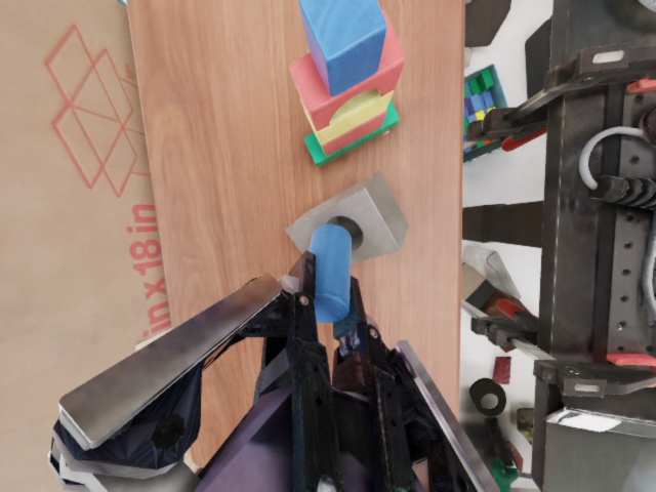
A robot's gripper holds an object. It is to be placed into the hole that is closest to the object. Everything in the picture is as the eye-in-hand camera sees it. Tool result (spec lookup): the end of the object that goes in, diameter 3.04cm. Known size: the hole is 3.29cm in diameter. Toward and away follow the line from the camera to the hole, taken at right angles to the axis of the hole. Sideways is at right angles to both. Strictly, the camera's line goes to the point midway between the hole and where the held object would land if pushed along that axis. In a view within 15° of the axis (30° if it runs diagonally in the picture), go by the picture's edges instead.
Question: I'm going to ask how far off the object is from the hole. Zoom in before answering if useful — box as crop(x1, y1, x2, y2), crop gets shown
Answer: crop(230, 170, 400, 340)
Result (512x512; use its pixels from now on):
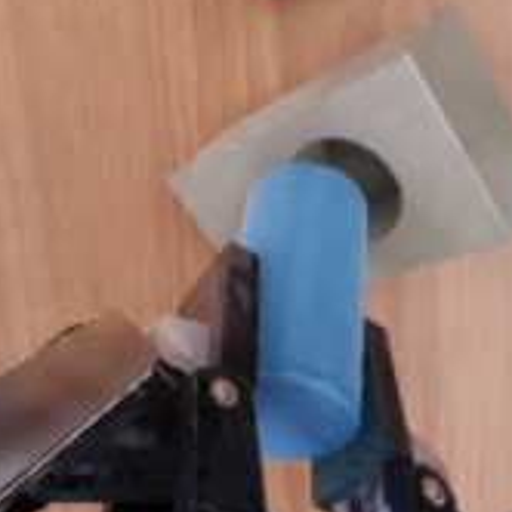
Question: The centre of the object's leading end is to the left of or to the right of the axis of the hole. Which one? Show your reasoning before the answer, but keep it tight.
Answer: Leading end at [307, 208], hole at [341, 193]
Gap along the axis ≈ 10.7 mm
Pushed straight in, it lands at [324, 187]
Its miss has a component of 17.9 px to the left
Scale that way ≈ 3.8 px/mm
Offset = 17.9 / 3.8 = 4.7 mm
So: left
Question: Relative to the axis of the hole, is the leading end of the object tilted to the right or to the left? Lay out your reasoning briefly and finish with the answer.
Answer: Leading end at [307, 208]
50 mm back along its center line: [286, 374]
If it were straight, that would be at [201, 340]
The difference has a component of 87.7 px to the right
At about 5.09 px/mm, that's 87.7 / 5.09 = 17.2 mm
Its back end leans asin(17.2 / 50) = 20° that way, so its leading end points to the left
So: left
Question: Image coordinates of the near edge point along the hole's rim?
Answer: [374, 152]
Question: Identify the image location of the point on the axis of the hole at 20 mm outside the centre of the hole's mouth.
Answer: [310, 235]
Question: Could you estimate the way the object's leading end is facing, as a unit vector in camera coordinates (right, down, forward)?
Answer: [0.09, -0.67, 0.73]
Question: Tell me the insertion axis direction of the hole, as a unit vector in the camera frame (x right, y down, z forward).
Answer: [0.43, -0.54, 0.72]
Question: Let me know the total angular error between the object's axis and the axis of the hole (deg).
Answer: 21°
